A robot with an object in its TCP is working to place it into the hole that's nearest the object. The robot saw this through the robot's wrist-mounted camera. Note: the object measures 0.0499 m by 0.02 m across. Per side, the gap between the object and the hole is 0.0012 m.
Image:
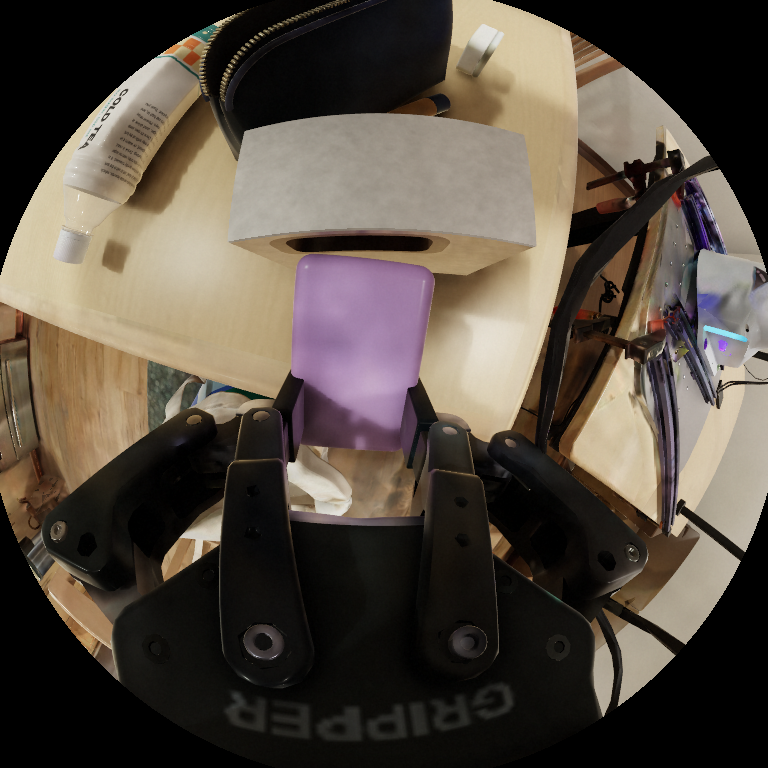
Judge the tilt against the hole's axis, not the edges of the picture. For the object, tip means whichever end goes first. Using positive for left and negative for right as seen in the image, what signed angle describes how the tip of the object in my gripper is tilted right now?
-5.7°

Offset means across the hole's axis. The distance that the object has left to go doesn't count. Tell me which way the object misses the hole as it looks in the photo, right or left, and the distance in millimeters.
Right, 3.2 millimeters

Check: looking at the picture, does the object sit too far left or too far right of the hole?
Too far right

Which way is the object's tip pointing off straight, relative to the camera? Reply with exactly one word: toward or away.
toward

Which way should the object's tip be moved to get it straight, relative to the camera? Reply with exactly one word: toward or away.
away
